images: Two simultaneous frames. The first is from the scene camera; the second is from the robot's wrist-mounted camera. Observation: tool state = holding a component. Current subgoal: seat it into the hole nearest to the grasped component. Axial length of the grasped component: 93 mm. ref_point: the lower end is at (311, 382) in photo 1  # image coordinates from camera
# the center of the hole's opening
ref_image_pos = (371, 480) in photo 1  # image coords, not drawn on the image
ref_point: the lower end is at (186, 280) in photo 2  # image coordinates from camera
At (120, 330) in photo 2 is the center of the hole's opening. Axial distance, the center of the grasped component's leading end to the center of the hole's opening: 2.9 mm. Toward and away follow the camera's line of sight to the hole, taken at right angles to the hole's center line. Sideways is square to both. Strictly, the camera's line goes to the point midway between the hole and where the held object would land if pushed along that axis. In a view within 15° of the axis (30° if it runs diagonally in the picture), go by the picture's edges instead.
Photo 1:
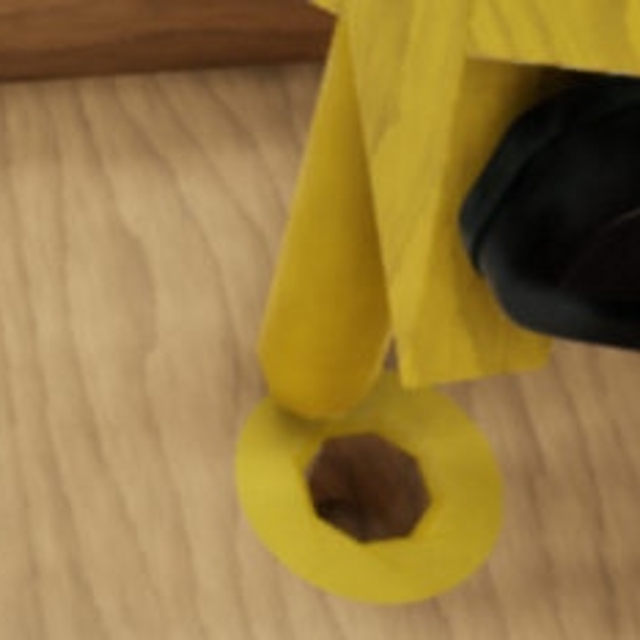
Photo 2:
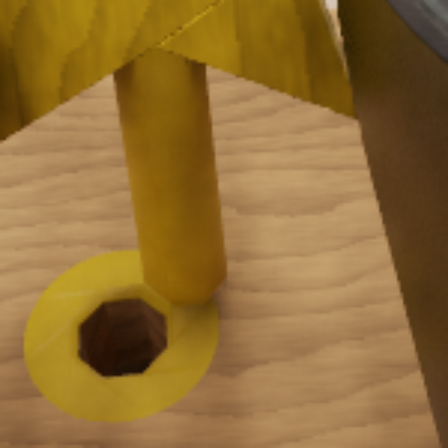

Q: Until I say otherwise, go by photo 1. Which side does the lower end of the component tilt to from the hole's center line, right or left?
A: right

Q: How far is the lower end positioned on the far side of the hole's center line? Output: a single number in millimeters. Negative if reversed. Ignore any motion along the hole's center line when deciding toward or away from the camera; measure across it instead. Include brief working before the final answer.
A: Photo 1: lower end at (311, 382), hole at (371, 480)
Photo 2: lower end at (186, 280), hole at (120, 330)
Let g be the gap along the axis, d the offset away from photo 1's camera, and s the offset to the right in photo 1
s ≈ -8.2 mm
In photo 1 it looks 5.3 mm out along the axis: 0.56 g + 0.83 d + 0.04 s = 5.3
In photo 2 it looks 3.2 mm out along the axis: 0.63 g - 0.58 d - 0.52 s = 3.2
Solving: g = 2.8 mm, d = 4.9 mm
=> 4.9

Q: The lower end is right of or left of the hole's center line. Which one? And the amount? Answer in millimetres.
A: left, 8.2 mm

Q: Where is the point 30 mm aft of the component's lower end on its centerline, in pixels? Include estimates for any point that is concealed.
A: (386, 131)

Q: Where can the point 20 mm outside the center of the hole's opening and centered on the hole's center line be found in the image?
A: (435, 347)

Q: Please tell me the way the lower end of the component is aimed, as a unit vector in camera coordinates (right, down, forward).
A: [-0.13, 0.51, 0.85]

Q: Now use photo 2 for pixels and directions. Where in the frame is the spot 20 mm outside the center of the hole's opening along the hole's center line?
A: (89, 215)

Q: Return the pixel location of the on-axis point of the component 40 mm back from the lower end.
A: (153, 20)

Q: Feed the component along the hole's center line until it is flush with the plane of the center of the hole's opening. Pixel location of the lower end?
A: (190, 296)

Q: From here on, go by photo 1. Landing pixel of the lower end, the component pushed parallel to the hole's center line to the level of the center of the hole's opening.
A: (304, 400)
